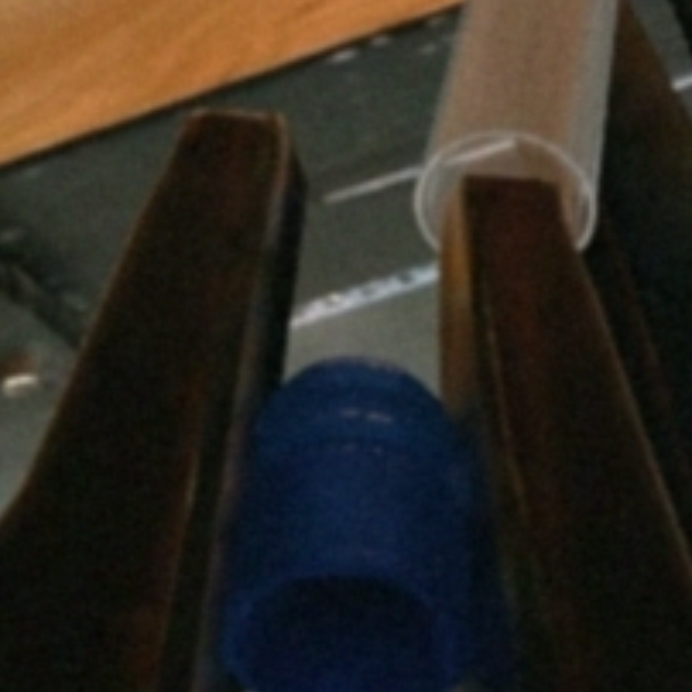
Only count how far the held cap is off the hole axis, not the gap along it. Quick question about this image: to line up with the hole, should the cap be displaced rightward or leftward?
It should be displaced rightward.

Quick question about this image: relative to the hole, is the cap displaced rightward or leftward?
It's displaced leftward.

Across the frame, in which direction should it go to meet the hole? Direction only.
right

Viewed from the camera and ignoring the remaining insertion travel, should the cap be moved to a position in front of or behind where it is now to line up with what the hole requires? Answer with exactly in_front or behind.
behind

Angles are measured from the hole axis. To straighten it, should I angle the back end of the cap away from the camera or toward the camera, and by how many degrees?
Toward the camera, 4 degrees

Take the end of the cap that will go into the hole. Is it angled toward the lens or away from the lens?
Toward the lens

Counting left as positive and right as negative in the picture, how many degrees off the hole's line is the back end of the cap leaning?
-8°

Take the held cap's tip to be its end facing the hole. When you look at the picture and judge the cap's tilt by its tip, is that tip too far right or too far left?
The tip is too far left.

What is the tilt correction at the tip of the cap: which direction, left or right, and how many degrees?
Right, 8°
